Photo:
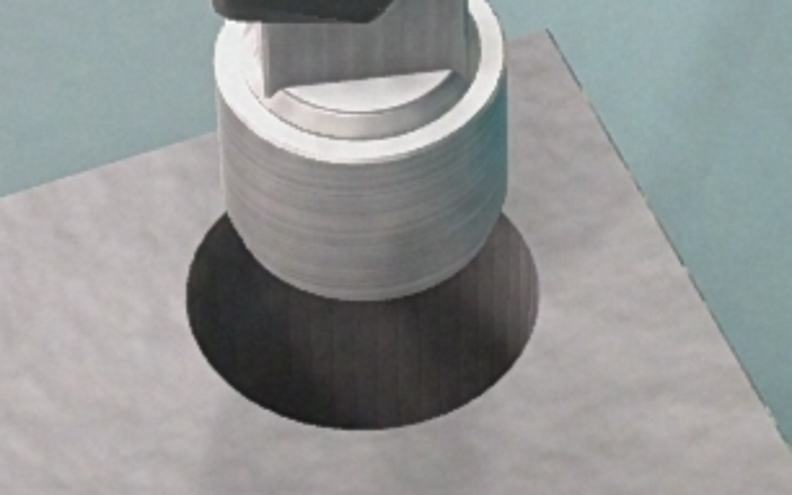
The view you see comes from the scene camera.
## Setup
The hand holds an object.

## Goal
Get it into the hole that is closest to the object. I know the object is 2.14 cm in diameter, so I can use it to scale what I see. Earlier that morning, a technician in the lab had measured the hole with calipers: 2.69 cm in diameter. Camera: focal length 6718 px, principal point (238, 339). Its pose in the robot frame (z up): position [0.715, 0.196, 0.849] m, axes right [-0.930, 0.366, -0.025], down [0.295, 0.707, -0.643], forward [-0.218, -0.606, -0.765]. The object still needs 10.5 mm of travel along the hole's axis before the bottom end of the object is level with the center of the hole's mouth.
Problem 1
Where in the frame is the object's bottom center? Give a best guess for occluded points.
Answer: (365, 204)
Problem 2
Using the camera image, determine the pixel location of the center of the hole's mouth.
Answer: (362, 293)
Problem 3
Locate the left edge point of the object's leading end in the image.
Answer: (229, 208)
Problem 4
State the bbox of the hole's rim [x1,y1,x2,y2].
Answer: [185, 160, 539, 430]
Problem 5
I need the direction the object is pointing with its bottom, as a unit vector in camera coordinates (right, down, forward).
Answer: [0.04, 0.65, 0.76]
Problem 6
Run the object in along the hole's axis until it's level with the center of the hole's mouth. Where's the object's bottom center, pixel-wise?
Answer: (367, 296)
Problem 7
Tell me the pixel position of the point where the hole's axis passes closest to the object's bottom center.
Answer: (361, 202)
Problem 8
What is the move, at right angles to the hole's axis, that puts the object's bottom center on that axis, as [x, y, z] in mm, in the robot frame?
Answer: [0.2, -0.4, 0.0]
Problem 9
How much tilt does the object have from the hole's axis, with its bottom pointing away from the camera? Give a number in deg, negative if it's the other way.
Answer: -1
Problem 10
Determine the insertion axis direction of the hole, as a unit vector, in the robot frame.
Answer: [0.00, 0.00, -1.00]
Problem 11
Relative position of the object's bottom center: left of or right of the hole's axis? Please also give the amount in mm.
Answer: 0 mm
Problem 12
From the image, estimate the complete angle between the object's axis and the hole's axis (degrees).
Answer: 1
